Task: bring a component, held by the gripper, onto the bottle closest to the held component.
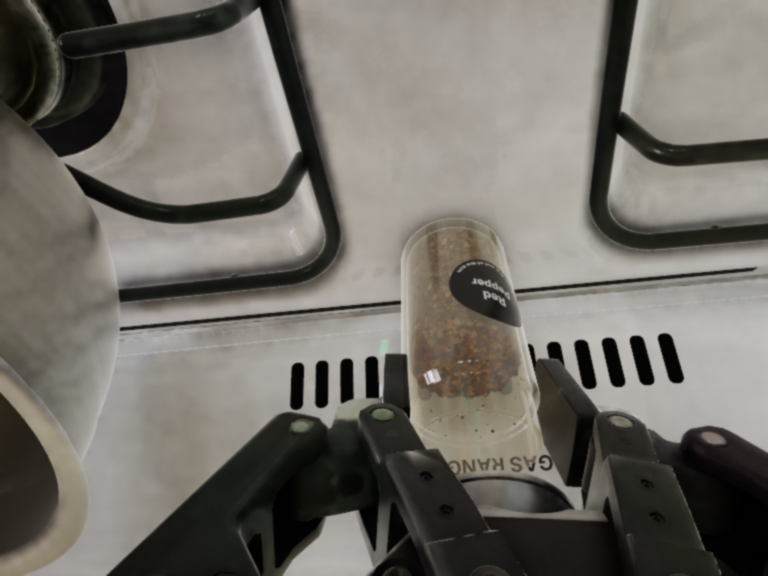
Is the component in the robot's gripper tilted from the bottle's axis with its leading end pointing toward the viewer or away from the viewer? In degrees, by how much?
9.1° away
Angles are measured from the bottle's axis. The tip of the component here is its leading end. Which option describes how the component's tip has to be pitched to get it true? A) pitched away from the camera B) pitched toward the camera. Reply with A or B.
B
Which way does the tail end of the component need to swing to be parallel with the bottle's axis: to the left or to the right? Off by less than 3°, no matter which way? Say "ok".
ok
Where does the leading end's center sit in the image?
(485, 528)
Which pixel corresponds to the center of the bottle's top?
(475, 449)
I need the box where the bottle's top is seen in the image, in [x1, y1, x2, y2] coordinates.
[408, 409, 543, 484]
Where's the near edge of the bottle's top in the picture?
(470, 409)
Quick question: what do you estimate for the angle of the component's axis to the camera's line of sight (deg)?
56.5
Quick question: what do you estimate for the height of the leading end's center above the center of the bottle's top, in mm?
22.9
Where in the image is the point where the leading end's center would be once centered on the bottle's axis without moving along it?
(484, 528)
